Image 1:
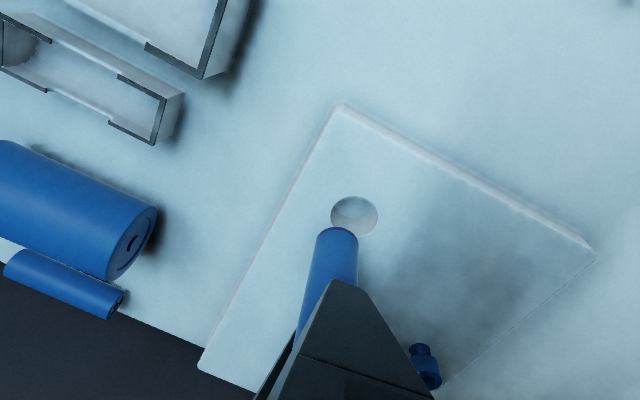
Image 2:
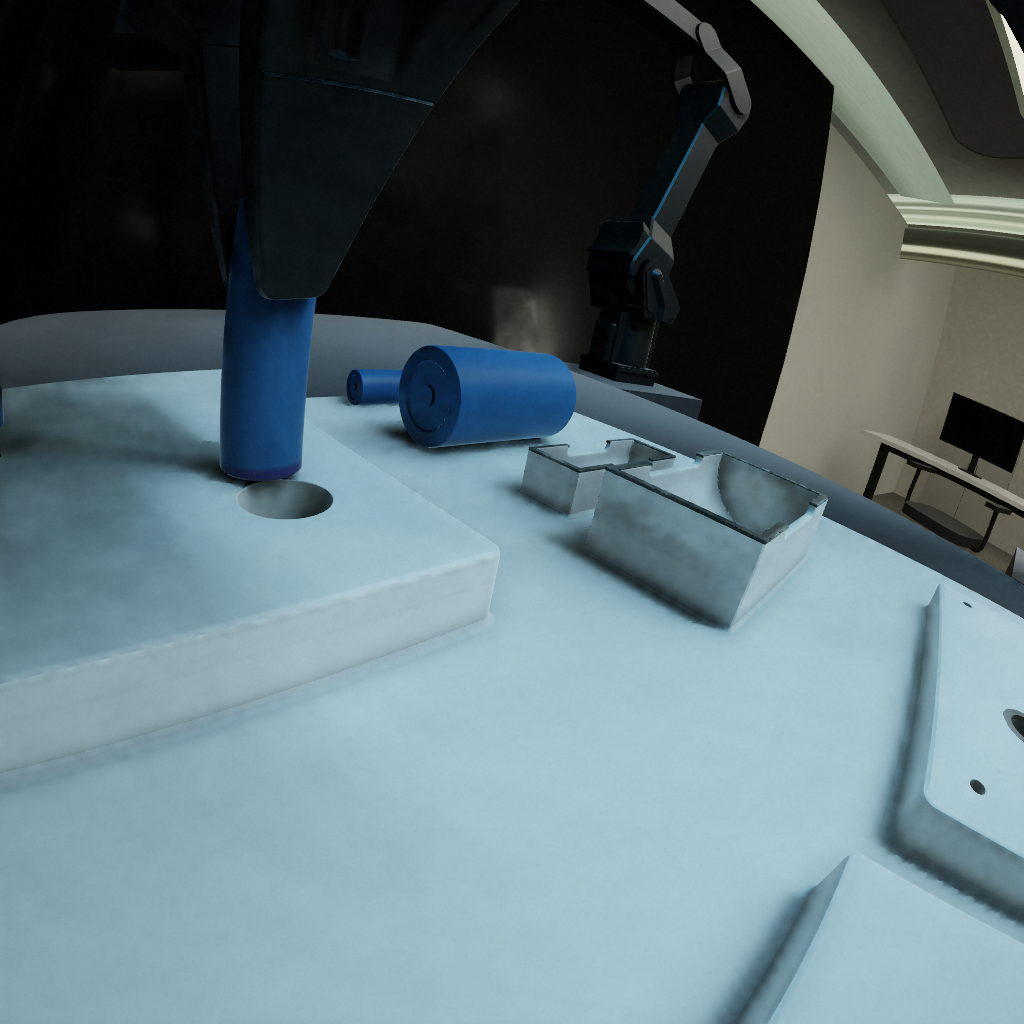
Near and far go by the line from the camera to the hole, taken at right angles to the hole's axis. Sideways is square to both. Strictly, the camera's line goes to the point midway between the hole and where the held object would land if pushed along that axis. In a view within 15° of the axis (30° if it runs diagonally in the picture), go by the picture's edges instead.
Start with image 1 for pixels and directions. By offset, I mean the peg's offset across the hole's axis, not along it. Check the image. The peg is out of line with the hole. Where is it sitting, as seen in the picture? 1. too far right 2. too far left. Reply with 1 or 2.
2
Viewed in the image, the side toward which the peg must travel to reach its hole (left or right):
Right
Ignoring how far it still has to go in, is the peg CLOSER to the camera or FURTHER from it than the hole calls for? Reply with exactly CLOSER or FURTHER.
FURTHER
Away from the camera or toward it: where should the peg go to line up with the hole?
Toward it
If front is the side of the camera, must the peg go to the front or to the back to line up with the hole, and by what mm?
To the front, 11.4 mm.
